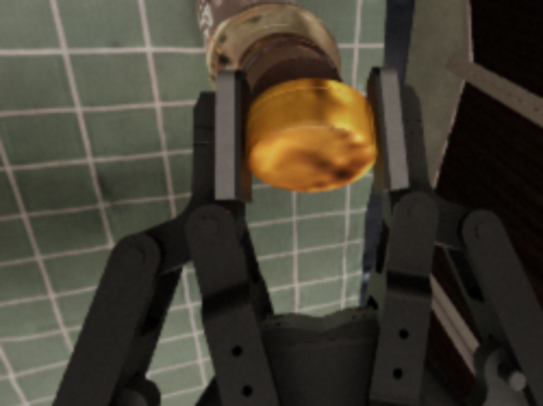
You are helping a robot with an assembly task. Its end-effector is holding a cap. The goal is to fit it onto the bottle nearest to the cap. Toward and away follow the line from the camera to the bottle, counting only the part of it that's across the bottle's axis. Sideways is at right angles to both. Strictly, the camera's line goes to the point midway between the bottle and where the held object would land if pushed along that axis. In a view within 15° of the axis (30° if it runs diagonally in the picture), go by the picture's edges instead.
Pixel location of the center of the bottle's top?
(300, 106)
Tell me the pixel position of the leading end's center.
(310, 120)
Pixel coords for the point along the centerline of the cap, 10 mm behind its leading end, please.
(312, 146)
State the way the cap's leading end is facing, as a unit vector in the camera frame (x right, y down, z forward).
[-0.11, -0.83, 0.55]
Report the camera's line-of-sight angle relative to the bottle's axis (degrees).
26
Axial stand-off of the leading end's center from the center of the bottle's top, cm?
1.3 cm
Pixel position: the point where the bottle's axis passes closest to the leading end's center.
(308, 121)
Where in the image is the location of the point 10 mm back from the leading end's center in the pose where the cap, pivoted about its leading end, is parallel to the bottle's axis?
(318, 133)
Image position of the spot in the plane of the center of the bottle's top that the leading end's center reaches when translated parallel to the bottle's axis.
(301, 105)
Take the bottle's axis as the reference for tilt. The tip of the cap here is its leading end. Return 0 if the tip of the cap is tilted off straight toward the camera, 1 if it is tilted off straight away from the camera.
0
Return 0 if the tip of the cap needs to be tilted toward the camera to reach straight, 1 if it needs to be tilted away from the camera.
1
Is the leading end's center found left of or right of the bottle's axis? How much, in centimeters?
0.1 cm right
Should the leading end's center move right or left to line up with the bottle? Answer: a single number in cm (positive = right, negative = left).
-0.1
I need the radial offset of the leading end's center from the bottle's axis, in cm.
0.1
